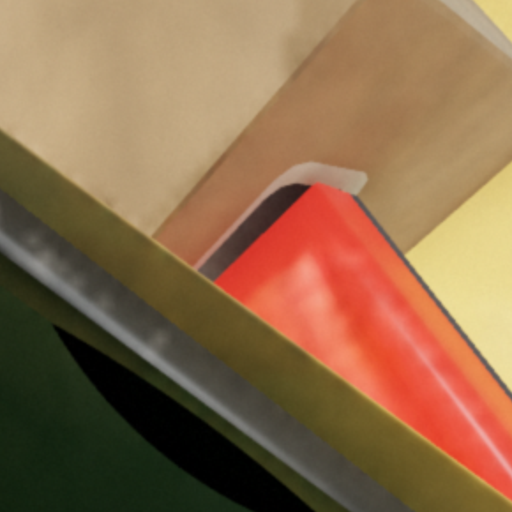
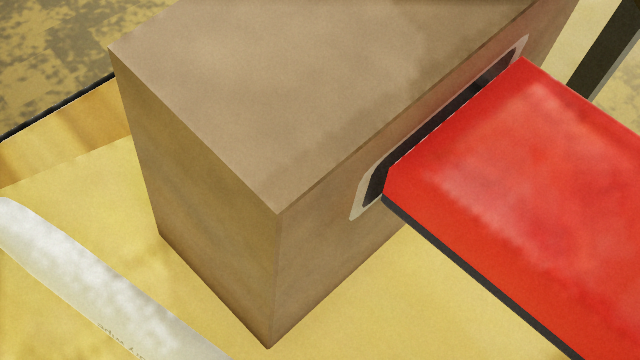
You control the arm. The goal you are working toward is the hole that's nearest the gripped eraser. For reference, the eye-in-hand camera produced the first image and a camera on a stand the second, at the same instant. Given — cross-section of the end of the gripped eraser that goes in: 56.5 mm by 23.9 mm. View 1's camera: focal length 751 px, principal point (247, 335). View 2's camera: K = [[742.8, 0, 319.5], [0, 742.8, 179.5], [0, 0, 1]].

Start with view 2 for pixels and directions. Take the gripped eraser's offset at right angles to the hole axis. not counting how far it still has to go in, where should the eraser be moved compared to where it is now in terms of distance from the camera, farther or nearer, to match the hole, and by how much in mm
nearer, 2.5 mm
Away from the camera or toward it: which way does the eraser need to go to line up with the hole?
toward
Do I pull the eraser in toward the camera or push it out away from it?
Pull it in toward the camera, 2.5 mm.
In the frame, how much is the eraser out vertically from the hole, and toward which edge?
2.0 mm, toward the top edge
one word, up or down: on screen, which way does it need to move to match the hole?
down
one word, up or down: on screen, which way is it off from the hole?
up
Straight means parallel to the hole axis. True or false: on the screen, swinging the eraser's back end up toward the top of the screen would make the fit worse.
True
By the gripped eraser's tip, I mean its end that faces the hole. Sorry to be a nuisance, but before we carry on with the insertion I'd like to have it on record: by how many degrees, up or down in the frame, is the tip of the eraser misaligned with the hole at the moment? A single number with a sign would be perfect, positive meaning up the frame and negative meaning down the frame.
-4°
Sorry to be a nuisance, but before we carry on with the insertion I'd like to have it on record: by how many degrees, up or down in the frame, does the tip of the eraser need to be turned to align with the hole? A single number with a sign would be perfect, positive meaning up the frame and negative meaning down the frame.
+4°
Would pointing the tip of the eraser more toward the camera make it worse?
No
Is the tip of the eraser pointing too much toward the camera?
No
